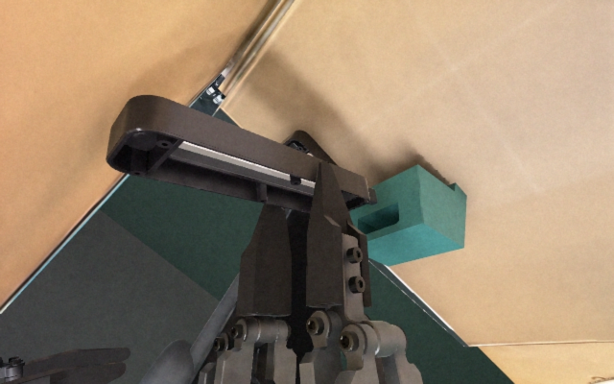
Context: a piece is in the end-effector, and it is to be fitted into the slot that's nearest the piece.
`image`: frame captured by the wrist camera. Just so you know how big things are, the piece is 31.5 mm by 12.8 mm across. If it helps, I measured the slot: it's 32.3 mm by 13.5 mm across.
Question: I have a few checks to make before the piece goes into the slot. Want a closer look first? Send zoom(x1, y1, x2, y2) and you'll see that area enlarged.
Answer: zoom(140, 10, 420, 290)
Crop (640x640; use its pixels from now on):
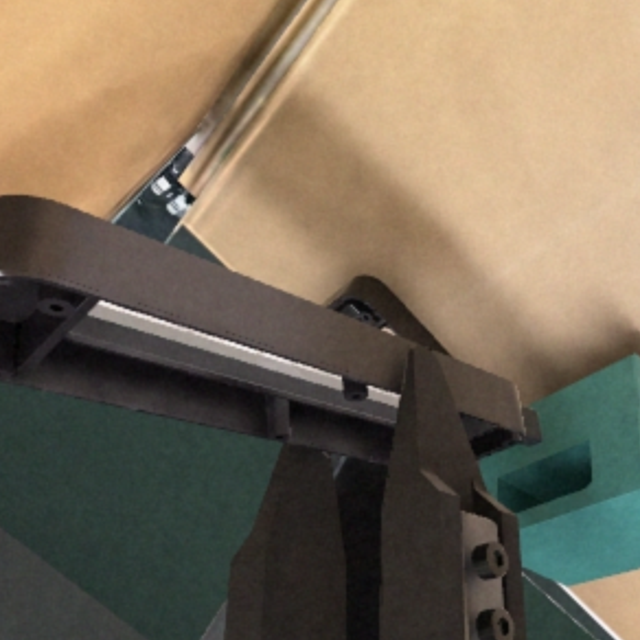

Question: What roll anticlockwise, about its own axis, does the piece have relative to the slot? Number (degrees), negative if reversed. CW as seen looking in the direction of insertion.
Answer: 0.5

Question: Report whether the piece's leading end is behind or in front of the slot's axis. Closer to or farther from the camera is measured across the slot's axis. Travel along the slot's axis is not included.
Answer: In front

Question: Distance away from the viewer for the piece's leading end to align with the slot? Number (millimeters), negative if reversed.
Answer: 3

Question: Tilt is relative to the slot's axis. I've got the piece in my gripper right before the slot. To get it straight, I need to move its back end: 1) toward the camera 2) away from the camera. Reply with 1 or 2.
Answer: 2

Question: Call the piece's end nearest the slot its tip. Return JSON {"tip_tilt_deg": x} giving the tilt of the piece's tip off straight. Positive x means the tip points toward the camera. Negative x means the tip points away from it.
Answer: {"tip_tilt_deg": -15.2}

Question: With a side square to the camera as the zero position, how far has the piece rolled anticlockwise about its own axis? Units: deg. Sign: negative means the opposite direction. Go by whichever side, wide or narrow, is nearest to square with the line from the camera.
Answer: 32.0

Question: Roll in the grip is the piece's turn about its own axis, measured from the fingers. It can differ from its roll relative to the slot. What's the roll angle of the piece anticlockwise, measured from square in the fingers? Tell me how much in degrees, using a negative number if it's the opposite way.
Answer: 1.0

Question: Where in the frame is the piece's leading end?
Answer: [500, 441]

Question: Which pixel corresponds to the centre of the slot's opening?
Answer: [541, 481]

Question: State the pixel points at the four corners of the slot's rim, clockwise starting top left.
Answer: [497, 477], [589, 439], [592, 486], [496, 520]

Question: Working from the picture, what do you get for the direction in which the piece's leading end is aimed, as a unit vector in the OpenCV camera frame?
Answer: [0.71, 0.20, 0.68]

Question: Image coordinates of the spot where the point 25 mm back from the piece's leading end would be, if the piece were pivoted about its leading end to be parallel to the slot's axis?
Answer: [425, 399]

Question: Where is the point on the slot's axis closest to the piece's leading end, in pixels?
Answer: [485, 451]

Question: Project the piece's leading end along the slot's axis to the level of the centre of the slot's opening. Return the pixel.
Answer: [556, 473]
